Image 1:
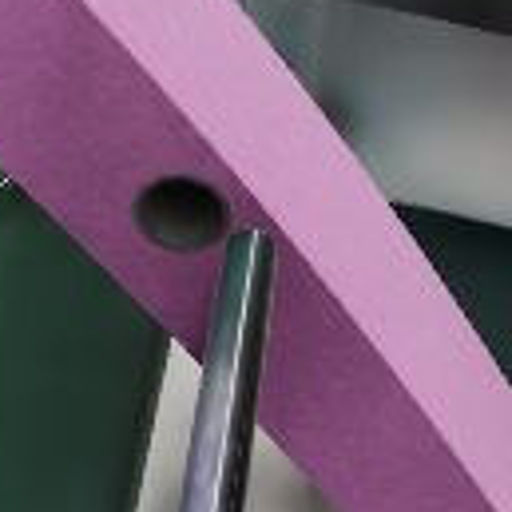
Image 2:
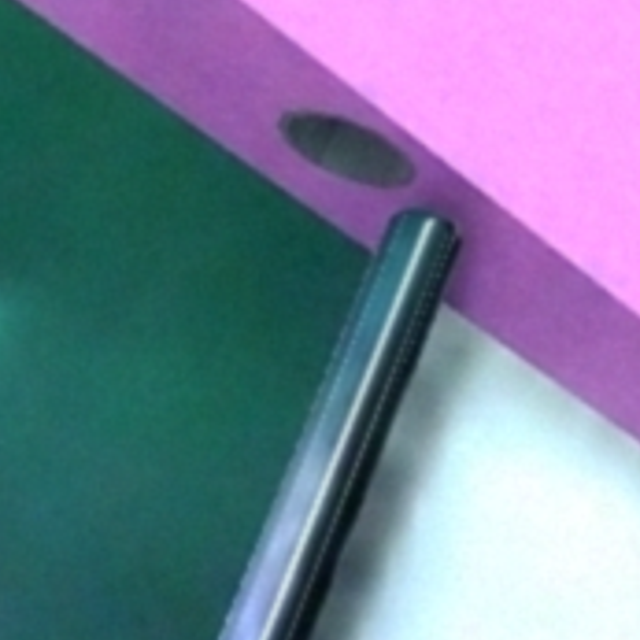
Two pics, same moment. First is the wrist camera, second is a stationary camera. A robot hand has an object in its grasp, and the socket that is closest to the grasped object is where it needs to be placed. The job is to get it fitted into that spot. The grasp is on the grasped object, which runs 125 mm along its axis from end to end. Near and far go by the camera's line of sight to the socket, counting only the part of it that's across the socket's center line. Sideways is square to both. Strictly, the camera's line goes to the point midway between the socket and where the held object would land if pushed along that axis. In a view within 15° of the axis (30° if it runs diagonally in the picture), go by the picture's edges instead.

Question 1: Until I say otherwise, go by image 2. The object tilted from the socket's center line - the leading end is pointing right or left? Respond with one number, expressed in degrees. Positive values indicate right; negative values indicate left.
-1

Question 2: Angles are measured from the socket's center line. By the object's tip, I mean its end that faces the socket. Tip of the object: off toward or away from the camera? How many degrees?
Toward, 9°
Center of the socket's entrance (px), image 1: (181, 214)
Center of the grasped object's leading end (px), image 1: (252, 240)
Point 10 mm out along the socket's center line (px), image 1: (169, 271)
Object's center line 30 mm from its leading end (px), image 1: (215, 486)
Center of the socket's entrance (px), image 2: (347, 150)
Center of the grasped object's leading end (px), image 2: (432, 216)
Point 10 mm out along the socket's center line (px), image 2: (294, 267)
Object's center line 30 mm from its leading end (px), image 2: (275, 615)
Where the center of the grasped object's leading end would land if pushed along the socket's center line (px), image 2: (447, 180)
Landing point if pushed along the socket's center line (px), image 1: (254, 223)
